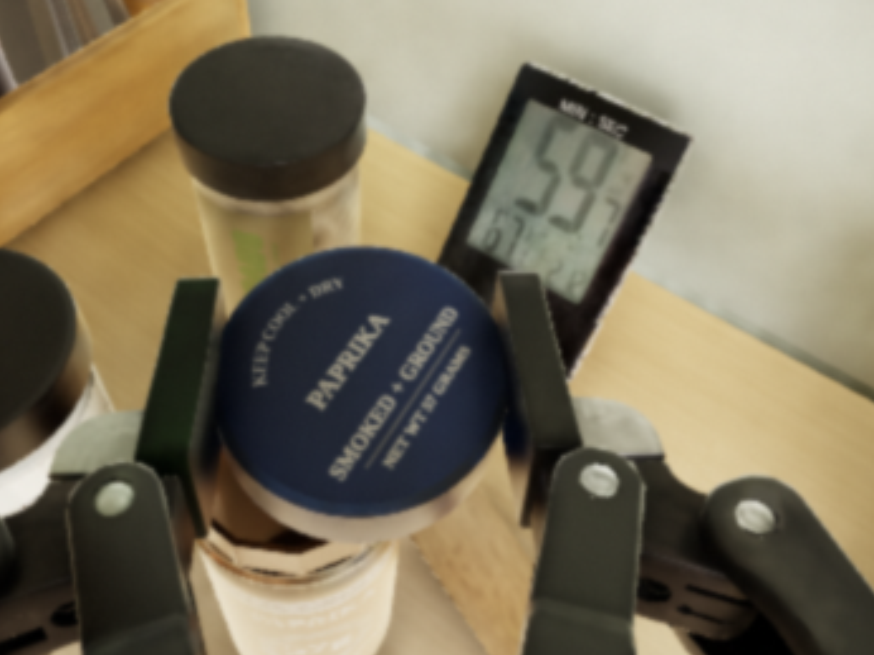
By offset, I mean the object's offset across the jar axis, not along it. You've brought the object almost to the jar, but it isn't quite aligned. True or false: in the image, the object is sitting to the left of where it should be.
False
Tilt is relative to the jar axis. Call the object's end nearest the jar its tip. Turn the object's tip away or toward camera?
toward
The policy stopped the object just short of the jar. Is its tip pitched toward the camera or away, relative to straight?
Its tip is pitched away from the camera.
